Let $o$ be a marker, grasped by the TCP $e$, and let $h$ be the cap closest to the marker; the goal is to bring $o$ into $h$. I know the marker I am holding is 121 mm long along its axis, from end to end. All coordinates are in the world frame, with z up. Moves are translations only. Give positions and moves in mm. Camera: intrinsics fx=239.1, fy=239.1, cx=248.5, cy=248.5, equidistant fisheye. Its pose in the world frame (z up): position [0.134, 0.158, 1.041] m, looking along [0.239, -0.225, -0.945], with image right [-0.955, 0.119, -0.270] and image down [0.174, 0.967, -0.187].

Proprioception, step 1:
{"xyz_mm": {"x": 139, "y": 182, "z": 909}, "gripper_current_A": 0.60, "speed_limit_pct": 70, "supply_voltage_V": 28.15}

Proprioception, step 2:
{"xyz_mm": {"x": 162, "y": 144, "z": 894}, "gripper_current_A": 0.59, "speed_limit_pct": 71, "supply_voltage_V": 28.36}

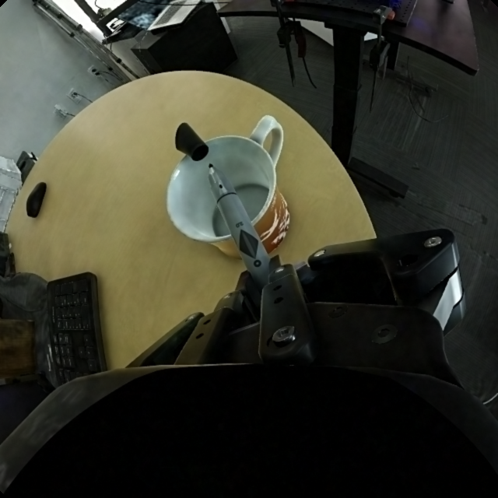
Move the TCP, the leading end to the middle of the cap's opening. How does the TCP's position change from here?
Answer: {"x": 8, "y": -14, "z": -2}

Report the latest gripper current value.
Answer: 0.59 A

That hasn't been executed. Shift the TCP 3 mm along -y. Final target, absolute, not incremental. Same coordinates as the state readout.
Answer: {"x": 162, "y": 141, "z": 894}
